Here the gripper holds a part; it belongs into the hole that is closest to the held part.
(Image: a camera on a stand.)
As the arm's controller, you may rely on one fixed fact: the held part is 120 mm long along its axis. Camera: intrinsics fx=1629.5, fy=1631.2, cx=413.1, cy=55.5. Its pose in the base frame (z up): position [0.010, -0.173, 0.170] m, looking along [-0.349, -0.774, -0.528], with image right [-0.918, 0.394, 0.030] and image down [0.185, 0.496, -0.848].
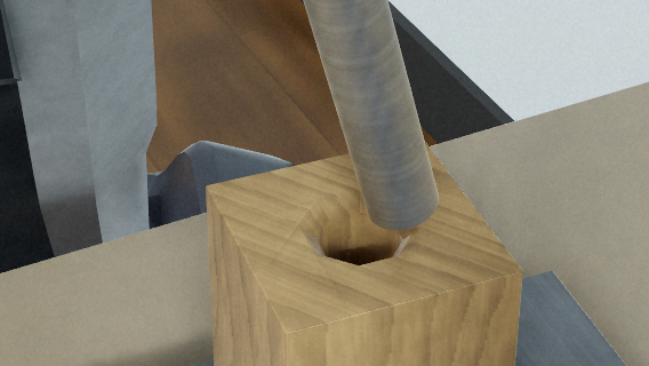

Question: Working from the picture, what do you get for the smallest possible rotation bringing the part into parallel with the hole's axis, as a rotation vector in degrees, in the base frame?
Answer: [2, -15, 0]
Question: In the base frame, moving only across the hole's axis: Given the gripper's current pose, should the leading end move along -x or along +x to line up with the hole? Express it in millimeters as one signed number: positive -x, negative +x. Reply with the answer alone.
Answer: -2.1
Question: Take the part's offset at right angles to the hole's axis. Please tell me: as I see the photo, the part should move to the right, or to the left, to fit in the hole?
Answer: To the left
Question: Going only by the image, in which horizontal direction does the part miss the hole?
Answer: Rightward
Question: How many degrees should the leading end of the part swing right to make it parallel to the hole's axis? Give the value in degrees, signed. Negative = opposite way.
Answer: -12.9
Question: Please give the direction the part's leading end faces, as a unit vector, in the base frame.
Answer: [-0.26, -0.03, -0.97]
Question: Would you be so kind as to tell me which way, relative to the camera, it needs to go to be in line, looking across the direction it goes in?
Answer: Away from the camera
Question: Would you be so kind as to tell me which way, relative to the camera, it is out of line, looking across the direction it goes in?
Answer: Toward the camera
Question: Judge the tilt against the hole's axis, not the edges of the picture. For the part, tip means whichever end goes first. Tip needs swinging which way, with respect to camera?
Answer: Toward the camera.
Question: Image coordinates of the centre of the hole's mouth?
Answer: [359, 226]
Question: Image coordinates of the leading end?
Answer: [404, 207]
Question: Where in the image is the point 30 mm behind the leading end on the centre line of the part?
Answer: [347, 6]
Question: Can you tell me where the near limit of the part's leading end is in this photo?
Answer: [404, 233]
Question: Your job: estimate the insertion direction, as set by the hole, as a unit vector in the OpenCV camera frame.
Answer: [-0.03, 0.85, 0.53]
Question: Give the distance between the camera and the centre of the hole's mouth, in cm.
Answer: 20.1 cm
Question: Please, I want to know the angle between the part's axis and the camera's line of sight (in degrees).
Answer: 46.5 deg
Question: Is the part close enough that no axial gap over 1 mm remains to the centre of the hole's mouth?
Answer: no
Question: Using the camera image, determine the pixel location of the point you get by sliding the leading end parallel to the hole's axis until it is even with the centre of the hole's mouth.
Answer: [402, 263]
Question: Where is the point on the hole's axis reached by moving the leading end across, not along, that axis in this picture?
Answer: [360, 171]
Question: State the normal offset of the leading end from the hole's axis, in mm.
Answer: 8.7 mm
